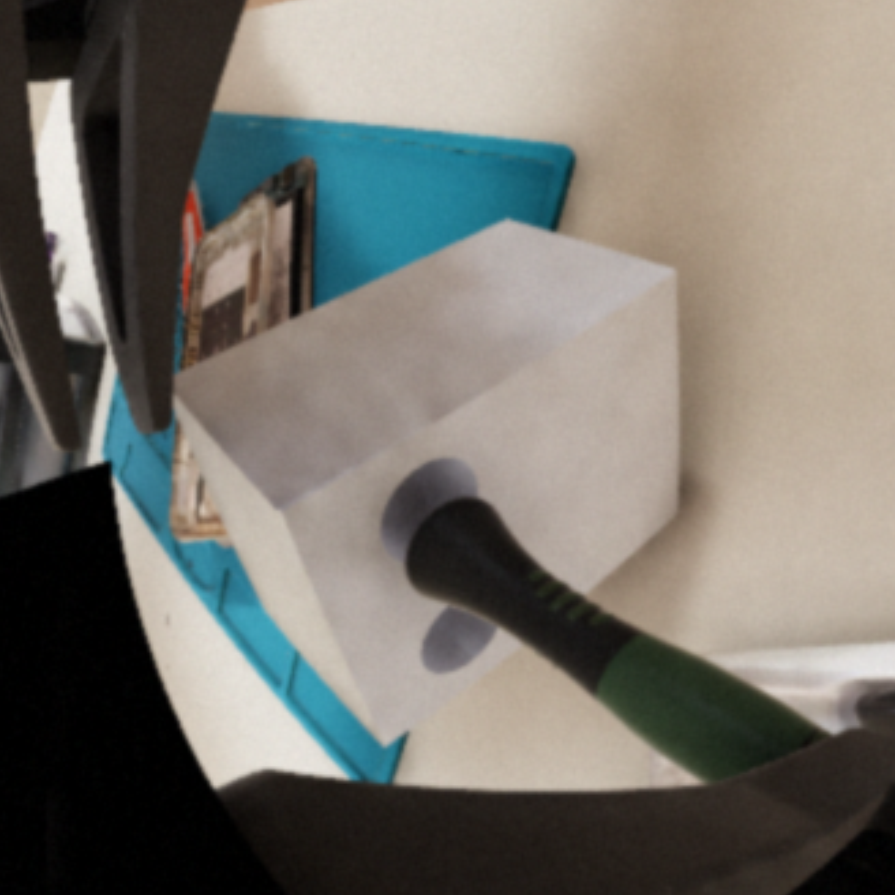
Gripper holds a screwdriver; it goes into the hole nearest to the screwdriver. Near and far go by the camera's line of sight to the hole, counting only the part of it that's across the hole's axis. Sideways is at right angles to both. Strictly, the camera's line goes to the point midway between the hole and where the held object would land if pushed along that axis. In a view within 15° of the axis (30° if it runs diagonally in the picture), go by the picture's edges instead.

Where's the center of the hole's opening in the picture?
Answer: [431, 511]

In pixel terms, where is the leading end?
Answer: [443, 540]

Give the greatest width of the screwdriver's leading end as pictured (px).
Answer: 108 px

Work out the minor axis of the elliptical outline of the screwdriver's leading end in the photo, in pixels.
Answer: 68 px

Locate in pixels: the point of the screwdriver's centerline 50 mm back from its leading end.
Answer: [704, 719]

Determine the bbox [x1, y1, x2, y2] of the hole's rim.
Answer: [380, 457, 477, 563]
